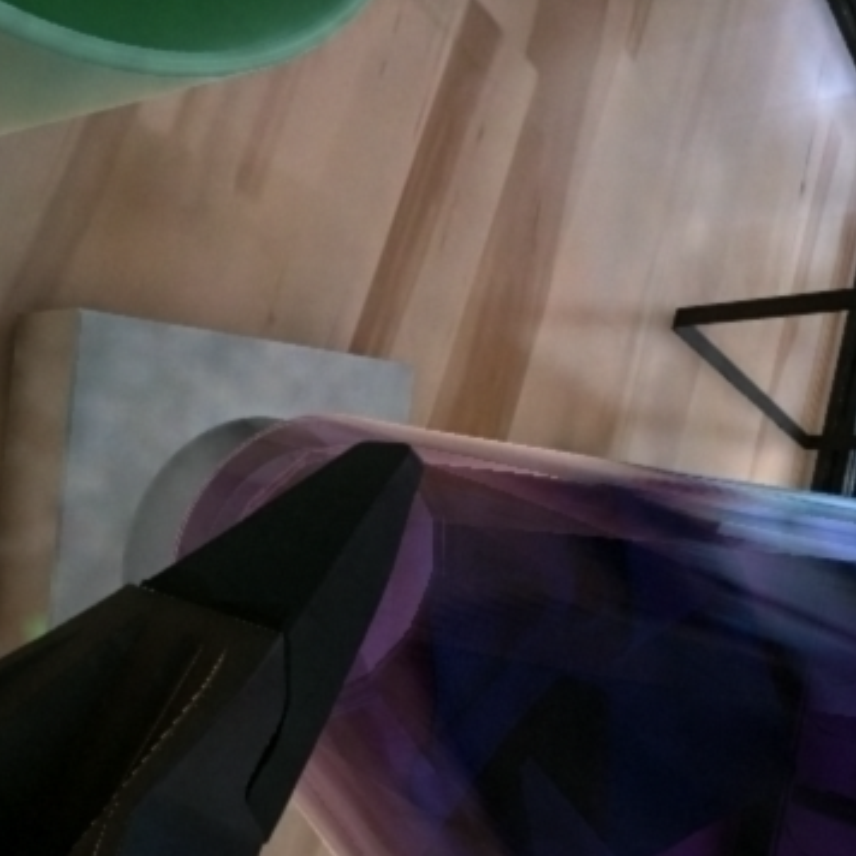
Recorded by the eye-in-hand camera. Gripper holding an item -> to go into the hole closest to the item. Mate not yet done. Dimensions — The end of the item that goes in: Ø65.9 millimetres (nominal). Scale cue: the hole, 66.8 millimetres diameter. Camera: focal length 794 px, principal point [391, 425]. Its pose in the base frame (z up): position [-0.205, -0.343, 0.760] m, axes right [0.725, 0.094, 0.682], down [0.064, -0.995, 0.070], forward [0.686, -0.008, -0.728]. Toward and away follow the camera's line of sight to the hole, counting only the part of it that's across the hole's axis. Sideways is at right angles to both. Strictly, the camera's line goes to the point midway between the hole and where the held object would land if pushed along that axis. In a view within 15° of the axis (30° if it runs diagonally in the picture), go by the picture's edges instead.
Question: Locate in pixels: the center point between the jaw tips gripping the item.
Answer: [498, 577]
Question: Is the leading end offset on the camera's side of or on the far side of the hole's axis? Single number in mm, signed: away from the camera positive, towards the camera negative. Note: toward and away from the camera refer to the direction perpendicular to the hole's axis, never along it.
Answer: -7.6
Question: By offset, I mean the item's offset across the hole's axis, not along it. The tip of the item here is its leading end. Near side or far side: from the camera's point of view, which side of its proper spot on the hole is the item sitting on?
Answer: Near side
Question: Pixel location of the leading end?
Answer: [306, 557]
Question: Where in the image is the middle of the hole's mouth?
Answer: [255, 555]
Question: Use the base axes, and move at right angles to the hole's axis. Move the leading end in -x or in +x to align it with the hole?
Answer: +x
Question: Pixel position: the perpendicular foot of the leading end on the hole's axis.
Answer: [328, 579]
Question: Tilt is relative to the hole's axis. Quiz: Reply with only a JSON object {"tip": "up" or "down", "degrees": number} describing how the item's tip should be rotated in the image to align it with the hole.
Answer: {"tip": "down", "degrees": 8}
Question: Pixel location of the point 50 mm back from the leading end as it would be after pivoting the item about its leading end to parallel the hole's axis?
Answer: [491, 615]
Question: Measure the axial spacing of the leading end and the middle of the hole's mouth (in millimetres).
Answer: 28.1 mm
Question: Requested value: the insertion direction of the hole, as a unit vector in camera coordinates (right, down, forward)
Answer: [-0.68, -0.07, 0.73]
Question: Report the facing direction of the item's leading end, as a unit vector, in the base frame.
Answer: [0.07, 0.12, -0.99]
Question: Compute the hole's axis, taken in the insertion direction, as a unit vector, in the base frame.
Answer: [0.00, 0.00, -1.00]
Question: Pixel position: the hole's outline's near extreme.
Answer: [133, 516]
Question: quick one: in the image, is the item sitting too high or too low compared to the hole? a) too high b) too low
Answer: a
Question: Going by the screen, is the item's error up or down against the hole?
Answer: The error is up on the screen.
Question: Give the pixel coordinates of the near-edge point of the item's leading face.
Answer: [181, 514]
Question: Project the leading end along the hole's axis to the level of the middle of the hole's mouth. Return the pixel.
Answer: [234, 534]
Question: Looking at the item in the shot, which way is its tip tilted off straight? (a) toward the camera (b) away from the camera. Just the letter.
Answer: b
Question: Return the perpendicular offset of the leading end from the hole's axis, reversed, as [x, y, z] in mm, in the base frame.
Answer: [6.4, -5.2, 0.0]
